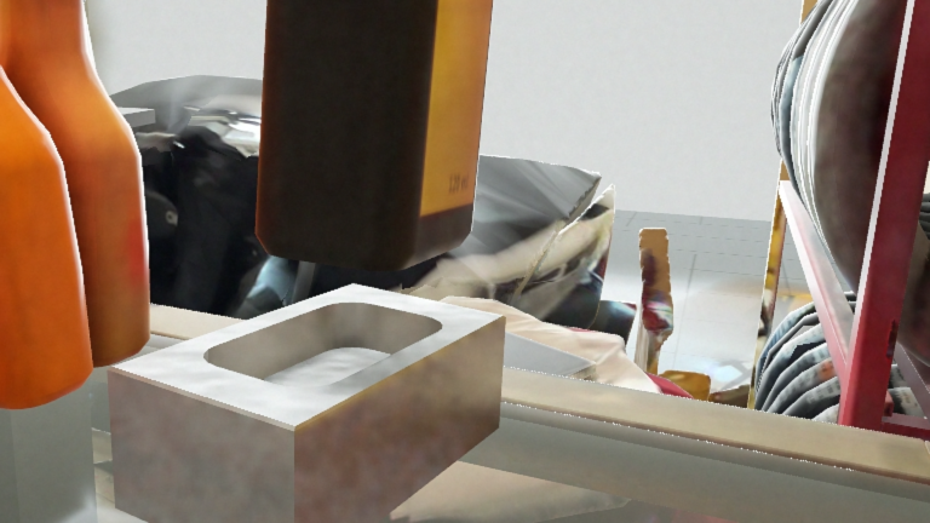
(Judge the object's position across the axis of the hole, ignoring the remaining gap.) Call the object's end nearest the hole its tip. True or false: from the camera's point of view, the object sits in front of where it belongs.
True
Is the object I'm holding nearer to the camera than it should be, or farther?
It's nearer than it should be.
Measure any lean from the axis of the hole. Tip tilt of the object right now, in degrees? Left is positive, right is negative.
+3.1°
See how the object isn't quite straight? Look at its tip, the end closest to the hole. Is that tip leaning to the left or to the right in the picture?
Left
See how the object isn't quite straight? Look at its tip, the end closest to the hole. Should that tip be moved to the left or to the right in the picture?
Right
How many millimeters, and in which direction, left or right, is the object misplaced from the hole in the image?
9.2 mm, right
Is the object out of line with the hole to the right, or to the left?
right
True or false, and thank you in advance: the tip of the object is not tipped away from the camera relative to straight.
True
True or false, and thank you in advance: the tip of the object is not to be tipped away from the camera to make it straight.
False
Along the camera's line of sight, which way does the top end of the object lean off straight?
Away from the camera
